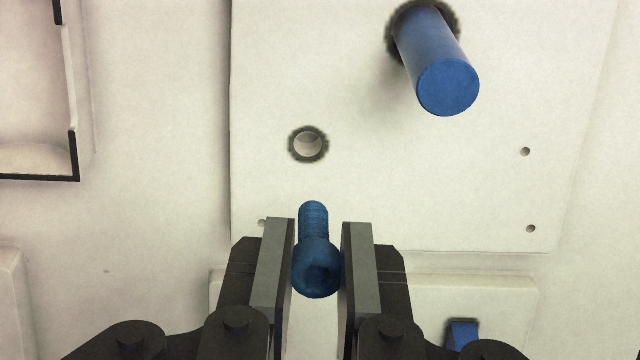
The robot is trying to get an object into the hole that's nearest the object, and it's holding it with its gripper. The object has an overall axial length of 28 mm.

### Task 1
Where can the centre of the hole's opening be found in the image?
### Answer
[307, 144]
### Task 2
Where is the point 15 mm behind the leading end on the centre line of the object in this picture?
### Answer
[314, 246]
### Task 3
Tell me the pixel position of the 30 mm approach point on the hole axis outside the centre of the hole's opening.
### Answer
[311, 194]
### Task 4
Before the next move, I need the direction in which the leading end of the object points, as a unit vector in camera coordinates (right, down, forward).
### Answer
[-0.04, -0.50, 0.86]
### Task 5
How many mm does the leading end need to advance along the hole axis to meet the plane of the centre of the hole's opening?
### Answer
44 mm
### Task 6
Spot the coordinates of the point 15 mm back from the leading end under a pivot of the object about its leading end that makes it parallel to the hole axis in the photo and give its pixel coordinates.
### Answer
[315, 245]
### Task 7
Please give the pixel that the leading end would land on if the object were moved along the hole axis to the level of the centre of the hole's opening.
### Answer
[307, 136]
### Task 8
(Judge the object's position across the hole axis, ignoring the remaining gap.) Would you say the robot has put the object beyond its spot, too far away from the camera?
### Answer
No
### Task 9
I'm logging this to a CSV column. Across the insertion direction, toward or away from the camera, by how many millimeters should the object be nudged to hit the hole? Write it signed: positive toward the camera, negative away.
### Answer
-3
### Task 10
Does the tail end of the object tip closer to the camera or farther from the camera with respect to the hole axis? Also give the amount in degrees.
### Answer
0°
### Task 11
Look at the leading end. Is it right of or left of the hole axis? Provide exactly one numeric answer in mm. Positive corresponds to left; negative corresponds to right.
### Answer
0
